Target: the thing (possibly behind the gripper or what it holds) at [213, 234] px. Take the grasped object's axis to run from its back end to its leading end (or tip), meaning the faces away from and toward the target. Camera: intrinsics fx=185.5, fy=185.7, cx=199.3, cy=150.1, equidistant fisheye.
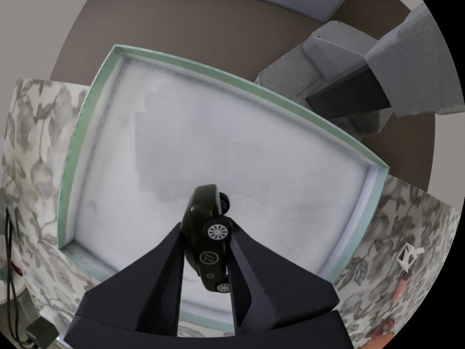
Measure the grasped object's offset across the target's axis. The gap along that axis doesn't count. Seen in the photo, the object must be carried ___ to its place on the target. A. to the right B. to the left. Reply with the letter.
B
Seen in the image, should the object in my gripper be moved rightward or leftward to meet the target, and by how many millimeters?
Leftward, 2 mm
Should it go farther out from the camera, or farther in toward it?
Farther out from the camera, 14 mm.
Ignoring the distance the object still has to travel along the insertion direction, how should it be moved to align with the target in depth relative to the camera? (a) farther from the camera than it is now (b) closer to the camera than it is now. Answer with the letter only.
a
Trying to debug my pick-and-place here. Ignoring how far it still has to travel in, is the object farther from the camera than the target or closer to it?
Closer
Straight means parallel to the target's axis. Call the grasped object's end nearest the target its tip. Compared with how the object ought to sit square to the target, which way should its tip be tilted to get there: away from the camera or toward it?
Away from the camera
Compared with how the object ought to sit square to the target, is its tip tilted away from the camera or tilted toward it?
Toward it
